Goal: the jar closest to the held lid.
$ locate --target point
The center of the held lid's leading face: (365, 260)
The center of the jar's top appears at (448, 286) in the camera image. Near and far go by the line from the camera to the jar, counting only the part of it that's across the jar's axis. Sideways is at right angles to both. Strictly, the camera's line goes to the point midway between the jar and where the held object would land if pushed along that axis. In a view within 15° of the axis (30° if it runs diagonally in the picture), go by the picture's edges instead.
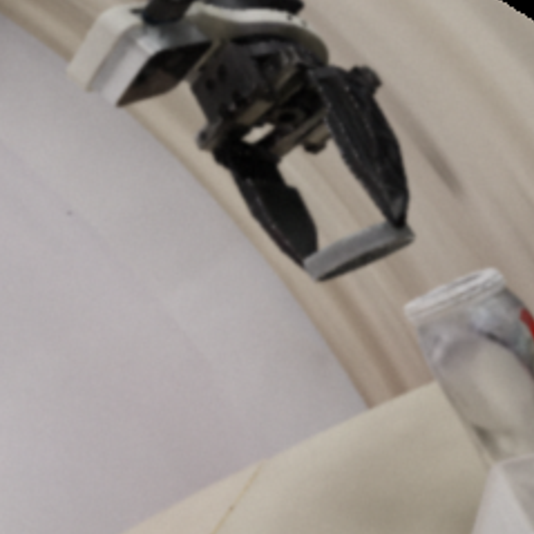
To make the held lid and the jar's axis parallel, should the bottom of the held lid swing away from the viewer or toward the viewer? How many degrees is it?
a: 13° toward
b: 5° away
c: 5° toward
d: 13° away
b
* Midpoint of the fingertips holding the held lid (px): (358, 250)
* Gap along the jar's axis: 23.5 mm
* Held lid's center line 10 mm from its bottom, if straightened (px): (350, 240)
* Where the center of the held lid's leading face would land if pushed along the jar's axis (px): (397, 307)
